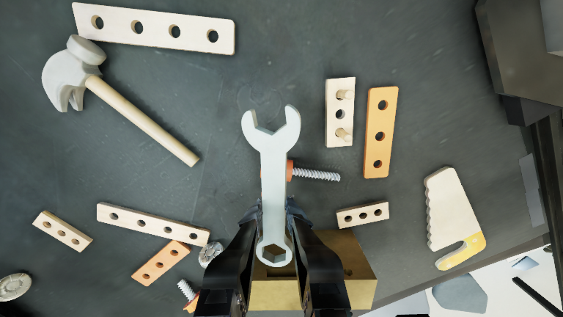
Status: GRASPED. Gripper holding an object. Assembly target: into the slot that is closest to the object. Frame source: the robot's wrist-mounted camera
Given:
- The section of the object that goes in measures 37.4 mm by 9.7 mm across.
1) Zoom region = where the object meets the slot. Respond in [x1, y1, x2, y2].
[180, 127, 370, 317]
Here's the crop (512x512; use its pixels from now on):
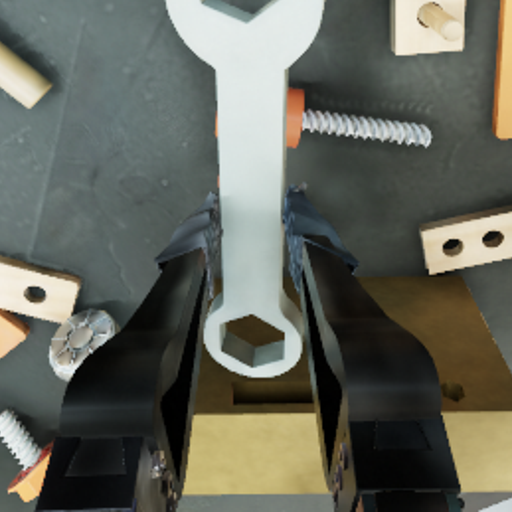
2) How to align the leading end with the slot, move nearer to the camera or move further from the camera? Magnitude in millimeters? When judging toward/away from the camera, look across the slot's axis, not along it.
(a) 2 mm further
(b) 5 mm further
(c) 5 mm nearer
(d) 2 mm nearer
b
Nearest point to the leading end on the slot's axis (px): (276, 354)
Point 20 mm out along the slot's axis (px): (276, 356)
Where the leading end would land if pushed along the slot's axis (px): (255, 404)
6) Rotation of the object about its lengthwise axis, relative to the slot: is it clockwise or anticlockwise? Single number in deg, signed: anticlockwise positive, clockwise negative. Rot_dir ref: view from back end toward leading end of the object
-9
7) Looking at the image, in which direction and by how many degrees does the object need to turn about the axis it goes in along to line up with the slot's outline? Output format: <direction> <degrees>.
counterclockwise 9
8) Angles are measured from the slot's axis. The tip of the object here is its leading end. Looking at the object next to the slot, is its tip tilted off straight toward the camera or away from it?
Its tip is tilted off away from the camera.
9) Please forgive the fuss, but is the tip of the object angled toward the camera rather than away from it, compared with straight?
No
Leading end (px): (254, 366)
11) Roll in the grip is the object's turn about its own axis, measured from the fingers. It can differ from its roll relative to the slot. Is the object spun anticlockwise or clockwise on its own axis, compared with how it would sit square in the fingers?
Clockwise
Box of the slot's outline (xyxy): [230, 381, 323, 404]
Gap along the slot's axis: 21 mm
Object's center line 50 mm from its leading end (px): (253, 266)
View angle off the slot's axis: 39 degrees
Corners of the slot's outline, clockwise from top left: (231, 381), (321, 381), (323, 403), (230, 404)
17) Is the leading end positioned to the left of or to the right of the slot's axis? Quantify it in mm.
Left, 9 mm
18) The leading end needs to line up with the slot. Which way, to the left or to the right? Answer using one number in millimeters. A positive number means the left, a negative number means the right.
-9
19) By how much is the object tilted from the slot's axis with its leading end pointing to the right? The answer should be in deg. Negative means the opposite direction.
0
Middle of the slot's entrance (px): (276, 392)
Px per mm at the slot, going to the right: 2.4
